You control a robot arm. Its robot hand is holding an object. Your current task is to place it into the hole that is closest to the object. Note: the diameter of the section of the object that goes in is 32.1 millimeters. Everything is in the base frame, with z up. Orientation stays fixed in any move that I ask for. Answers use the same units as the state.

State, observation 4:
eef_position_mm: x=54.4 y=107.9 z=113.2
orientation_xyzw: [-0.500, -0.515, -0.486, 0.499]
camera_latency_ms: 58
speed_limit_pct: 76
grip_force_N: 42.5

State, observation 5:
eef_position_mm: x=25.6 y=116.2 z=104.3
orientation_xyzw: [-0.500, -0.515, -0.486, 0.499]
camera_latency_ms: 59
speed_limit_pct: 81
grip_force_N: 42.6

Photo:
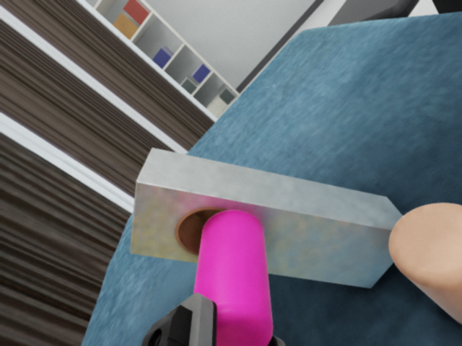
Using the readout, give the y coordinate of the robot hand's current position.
116.2 mm
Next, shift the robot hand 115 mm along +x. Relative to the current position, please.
x=115.0 y=0.0 z=0.0
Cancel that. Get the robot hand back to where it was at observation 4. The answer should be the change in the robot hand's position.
x=28.8 y=-8.3 z=8.9
